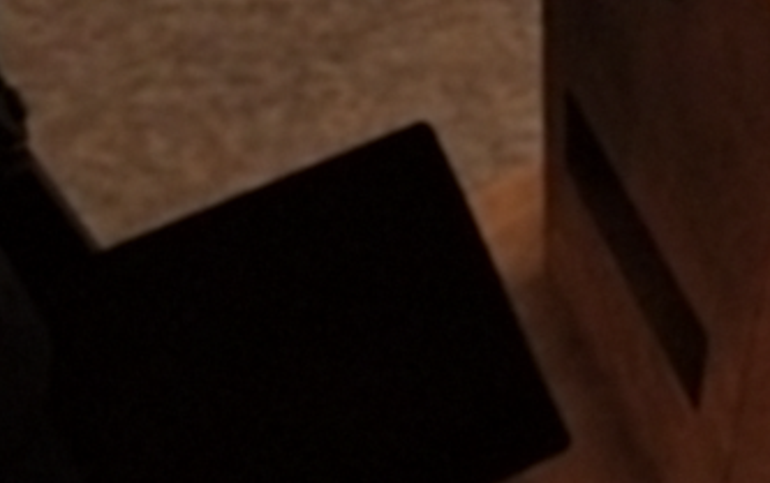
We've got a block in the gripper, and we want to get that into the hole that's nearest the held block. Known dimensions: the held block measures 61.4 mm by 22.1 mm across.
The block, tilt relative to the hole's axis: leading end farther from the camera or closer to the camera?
Closer
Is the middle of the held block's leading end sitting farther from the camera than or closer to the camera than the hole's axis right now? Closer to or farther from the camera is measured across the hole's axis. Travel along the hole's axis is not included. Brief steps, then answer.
Leading end at (499, 276), hole at (629, 244)
Gap along the axis ≈ 24.7 mm
Pushed straight in, it lands at (635, 235)
Its miss has a component of 7.7 px closer to the camera
Scale that way ≈ 1.58 px/mm
Offset = 7.7 / 1.58 = 4.9 mm
=> Closer
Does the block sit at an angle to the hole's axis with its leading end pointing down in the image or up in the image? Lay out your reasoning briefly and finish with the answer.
Leading end at (499, 276)
50 mm back along its center line: (206, 405)
If it were straight, that would be at (182, 371)
The difference has a component of 39.8 px down in the image
At about 6.35 px/mm, that's 39.8 / 6.35 = 6.3 mm
Its rear end leans asin(6.3 / 50) = 7° that way, so its leading end points up in the image
=> Up
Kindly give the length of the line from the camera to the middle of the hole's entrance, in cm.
24.6 cm
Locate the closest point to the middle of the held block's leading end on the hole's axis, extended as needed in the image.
(496, 285)
